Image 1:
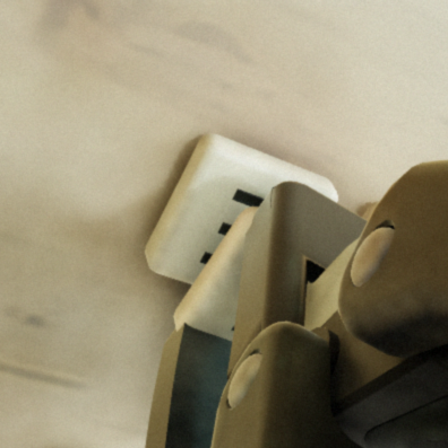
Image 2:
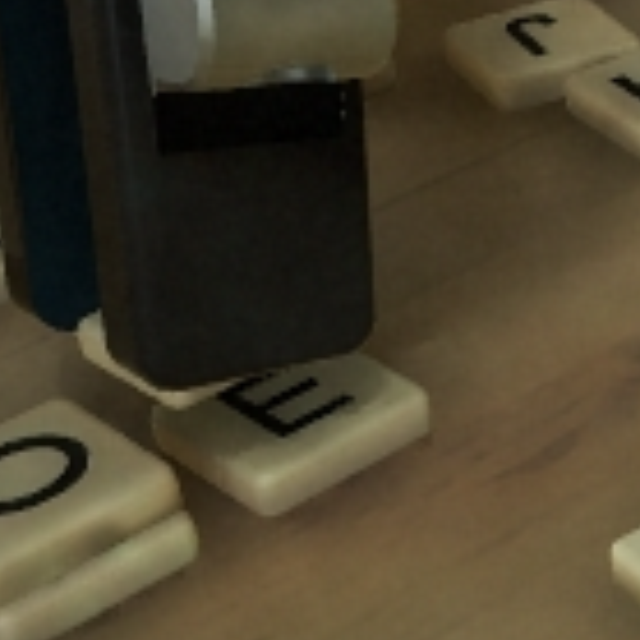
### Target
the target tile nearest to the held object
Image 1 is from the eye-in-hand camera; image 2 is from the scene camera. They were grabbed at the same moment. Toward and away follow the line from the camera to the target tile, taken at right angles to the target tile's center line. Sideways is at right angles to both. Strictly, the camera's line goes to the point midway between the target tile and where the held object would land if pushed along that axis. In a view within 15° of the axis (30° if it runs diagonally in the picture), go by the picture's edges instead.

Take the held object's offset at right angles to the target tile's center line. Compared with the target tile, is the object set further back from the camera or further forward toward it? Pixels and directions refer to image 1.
Further back
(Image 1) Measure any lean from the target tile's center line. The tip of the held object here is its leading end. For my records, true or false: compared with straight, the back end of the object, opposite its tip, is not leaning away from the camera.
False
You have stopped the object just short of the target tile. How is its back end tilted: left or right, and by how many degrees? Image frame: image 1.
Left, 4°
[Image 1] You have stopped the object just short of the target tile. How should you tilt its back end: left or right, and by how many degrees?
Right, 4°
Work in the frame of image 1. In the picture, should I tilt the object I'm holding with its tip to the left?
Yes
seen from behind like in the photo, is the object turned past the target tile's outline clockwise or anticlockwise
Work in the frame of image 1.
clockwise
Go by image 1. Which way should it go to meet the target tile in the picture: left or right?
Left
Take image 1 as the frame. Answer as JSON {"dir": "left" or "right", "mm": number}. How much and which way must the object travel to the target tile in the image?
{"dir": "left", "mm": 1}
